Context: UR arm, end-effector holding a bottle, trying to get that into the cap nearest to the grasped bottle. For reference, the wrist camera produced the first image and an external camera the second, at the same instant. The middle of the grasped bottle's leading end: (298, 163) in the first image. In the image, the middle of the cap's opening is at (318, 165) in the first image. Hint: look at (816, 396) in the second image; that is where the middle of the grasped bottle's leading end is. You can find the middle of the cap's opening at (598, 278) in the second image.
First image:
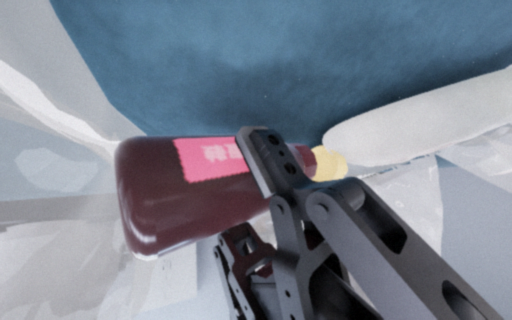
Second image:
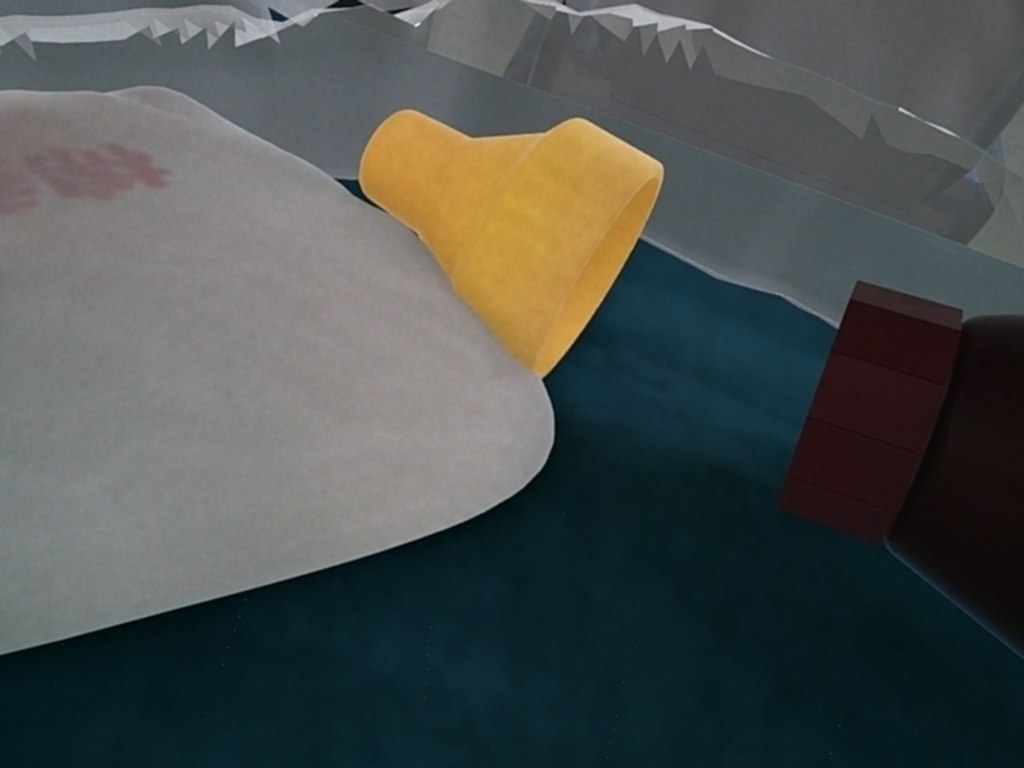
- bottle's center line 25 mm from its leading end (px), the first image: (279, 167)
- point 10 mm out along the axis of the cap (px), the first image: (312, 163)
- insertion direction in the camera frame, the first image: [0.83, 0.13, 0.54]
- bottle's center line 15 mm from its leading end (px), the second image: (915, 429)
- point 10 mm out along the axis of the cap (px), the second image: (648, 309)
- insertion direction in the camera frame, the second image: [-0.83, -0.53, 0.16]
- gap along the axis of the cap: 39.7 mm
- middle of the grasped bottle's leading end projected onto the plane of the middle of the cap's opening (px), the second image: (597, 265)
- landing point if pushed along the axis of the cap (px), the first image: (325, 168)
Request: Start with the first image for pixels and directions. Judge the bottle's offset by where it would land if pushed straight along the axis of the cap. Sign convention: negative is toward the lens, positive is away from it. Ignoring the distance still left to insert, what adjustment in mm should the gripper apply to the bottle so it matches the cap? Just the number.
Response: 8.3
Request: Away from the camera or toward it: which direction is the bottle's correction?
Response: Away from the camera.
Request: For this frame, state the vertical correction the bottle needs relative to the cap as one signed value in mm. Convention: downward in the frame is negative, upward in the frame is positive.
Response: +2.1 mm
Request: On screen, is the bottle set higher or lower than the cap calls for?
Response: lower
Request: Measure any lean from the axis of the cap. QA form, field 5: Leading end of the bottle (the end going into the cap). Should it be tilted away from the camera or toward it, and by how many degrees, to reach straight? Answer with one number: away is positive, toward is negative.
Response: -7°
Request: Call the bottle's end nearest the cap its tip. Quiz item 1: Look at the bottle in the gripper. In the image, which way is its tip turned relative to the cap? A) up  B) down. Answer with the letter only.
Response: A
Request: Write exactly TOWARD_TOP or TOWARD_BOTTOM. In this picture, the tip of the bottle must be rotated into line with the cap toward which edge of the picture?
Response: TOWARD_BOTTOM
